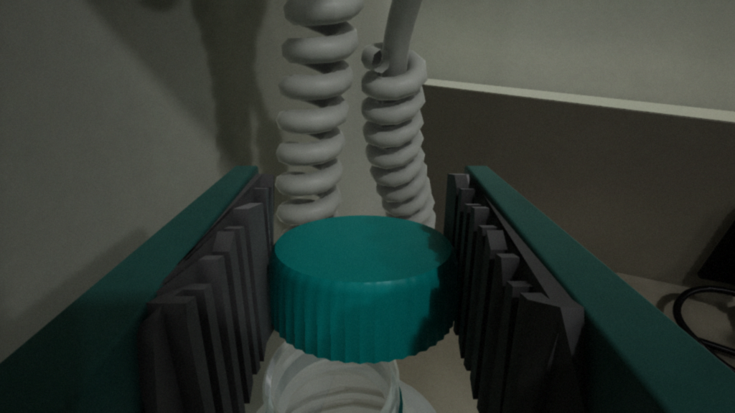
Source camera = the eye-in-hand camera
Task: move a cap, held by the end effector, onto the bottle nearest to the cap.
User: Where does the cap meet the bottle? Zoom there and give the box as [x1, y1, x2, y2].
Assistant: [160, 23, 550, 413]
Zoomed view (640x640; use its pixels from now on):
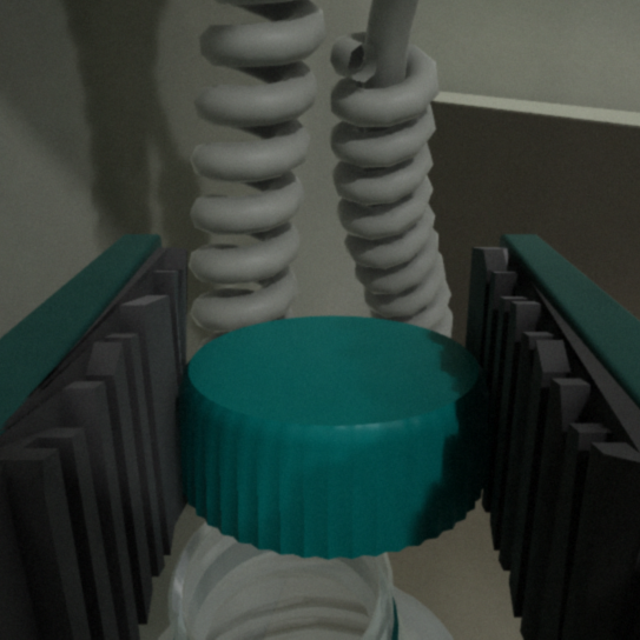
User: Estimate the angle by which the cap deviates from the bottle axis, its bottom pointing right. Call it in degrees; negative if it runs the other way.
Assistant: -3
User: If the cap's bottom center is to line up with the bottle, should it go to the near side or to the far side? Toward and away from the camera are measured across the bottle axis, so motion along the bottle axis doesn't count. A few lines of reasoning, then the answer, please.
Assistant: Bottom at (333, 464), bottle at (280, 578)
Gap along the axis ≈ 20.4 mm
Pushed straight on, it lands at (336, 565)
Its miss has a component of 7.4 px to the far side
Scale that way ≈ 7.43 px/mm
Offset = 7.4 / 7.43 = 1.0 mm
Answer: near side
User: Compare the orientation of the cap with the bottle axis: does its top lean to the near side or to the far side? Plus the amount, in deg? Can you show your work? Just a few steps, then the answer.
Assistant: If it were straight, the cap would be seen about 38° from end-on
It's seen about 60° from end-on
Its top leans 60 - 38 = 22° to the far side, so its bottom points to the near side
Answer: far side, 22 degrees
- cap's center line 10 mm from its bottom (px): (333, 378)
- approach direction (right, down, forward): [0.01, 0.77, 0.64]
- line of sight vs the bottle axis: 29 degrees
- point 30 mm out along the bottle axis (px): (259, 418)
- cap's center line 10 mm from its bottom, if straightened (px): (331, 400)
